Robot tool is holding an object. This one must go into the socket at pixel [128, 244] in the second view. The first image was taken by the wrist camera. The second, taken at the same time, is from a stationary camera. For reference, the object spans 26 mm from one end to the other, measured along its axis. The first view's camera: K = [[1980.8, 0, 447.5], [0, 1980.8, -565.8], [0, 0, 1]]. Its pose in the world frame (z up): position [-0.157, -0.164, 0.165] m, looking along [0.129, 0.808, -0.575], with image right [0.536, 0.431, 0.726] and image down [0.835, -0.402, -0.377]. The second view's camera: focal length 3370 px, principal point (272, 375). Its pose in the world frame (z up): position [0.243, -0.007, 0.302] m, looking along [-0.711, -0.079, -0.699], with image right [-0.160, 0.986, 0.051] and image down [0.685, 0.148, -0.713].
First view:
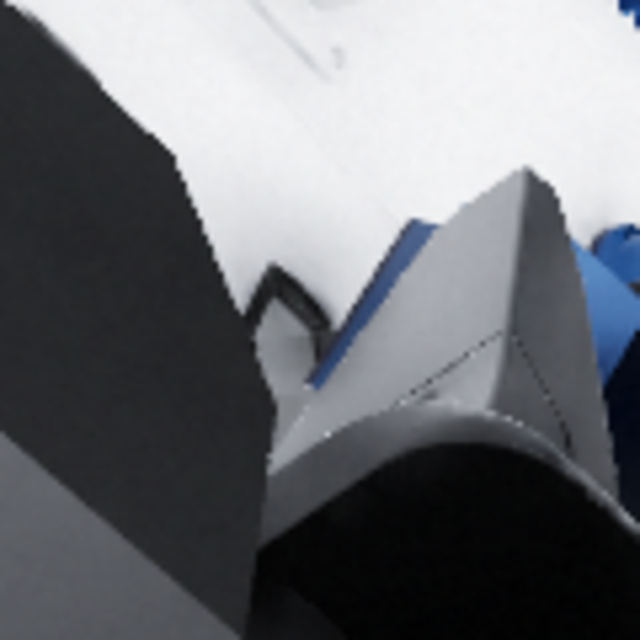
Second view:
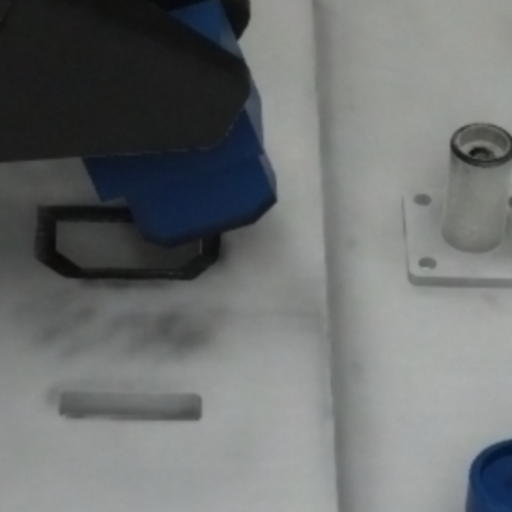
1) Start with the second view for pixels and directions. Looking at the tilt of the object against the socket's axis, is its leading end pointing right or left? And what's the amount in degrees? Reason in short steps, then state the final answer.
Leading end at (210, 215)
10 mm back along its center line: (183, 153)
If it were straight, that would be at (213, 154)
The difference has a component of 30.2 px left
At about 8.19 px/mm, that's 30.2 / 8.19 = 3.7 mm
Its rear end leans asin(3.7 / 10) = 22° that way, so its leading end points right
Answer: right, 22°
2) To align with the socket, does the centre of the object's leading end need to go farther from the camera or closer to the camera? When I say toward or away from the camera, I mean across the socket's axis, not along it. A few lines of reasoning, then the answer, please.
The second view: leading end at (210, 215), socket at (128, 244)
The first view: leading end at (388, 325), socket at (268, 412)
Let g be the gap along the axis, d the offset away from the second view's camera, and s the offset to the right in the second view
s ≈ 10.1 mm
In the second view it looks 3.8 mm out along the axis: 0.74 g + 0.67 d - 0.01 s = 3.8
In the first view it looks 11.7 mm out along the axis: 0.67 g - 0.56 d + 0.48 s = 11.7
Solving: g = 7.8 mm, d = -2.8 mm
Answer: farther
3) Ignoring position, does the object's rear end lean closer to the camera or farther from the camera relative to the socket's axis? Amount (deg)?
farther, 5°
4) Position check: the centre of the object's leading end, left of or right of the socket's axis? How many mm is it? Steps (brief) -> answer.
Leading end at (210, 215), socket at (128, 244)
Gap along the axis ≈ 7.9 mm
Pushed straight in, it lands at (208, 262)
Its miss has a component of 80.0 px right
Scale that way ≈ 7.94 px/mm
Offset = 80.0 / 7.94 = 10.1 mm
Answer: right, 10.1 mm
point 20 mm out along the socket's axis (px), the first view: (426, 390)
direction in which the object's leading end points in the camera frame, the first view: [-0.50, 0.22, 0.84]
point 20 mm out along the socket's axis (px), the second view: (132, 123)
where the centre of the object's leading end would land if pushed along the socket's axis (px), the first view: (330, 335)
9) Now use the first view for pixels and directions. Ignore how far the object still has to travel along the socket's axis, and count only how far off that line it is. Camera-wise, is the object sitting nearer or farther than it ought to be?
farther
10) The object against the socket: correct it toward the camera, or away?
toward the camera
